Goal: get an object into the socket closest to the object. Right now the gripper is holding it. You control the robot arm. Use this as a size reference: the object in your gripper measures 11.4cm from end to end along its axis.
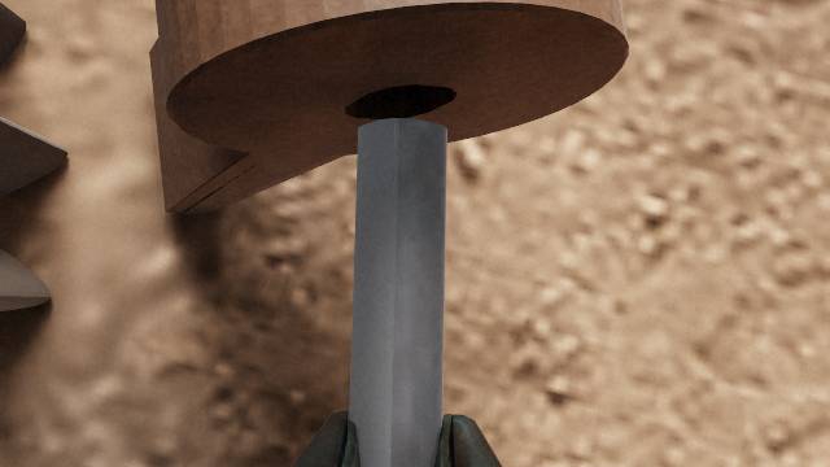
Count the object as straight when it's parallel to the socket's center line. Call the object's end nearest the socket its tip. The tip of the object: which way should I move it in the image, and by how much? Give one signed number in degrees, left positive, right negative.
9°
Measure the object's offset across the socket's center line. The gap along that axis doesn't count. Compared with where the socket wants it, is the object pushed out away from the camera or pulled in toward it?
Pulled in
